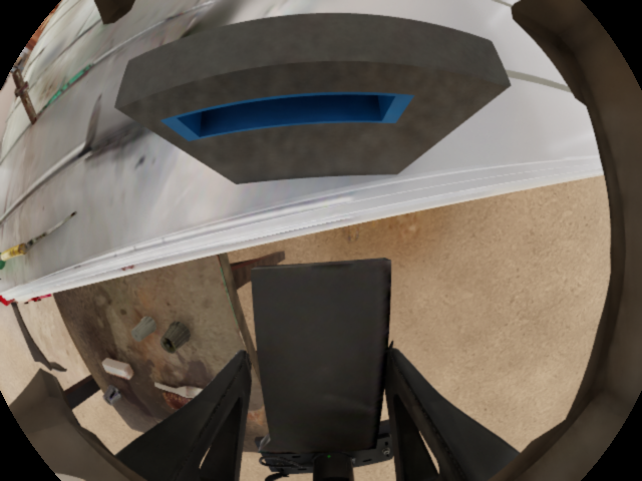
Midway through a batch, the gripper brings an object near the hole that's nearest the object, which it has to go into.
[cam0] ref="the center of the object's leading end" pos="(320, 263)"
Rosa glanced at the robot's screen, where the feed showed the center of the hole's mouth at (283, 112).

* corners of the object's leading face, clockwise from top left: (250, 269), (256, 265), (384, 257), (391, 260)
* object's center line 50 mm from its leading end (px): (328, 377)
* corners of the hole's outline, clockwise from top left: (176, 118), (395, 96), (381, 121), (199, 137)
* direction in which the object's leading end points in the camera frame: [-0.07, -1.00, -0.03]
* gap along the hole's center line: 44.4 mm
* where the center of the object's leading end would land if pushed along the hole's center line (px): (313, 149)
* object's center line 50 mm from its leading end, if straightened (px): (328, 378)
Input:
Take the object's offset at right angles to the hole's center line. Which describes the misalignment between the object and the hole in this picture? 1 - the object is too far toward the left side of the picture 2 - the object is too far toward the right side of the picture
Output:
2
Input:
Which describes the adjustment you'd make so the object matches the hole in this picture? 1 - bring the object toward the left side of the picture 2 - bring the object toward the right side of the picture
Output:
1
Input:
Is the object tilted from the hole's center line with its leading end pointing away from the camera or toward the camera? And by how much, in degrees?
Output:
toward, 1°
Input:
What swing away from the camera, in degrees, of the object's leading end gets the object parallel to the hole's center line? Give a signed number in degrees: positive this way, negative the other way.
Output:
1
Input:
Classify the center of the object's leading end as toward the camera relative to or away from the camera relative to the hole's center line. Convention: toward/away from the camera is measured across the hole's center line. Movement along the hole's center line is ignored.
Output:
away
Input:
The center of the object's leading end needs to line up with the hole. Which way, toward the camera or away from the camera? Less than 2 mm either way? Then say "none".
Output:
toward
